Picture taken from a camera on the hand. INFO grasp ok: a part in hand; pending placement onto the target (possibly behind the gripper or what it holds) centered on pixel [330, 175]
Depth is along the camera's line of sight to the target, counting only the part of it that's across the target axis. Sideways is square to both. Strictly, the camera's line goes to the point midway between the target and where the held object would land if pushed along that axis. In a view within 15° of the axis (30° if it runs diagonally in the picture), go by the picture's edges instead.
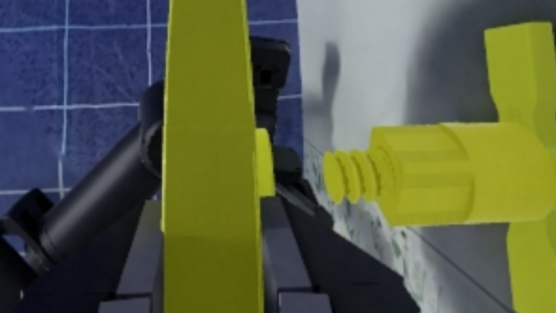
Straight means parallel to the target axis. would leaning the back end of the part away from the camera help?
no
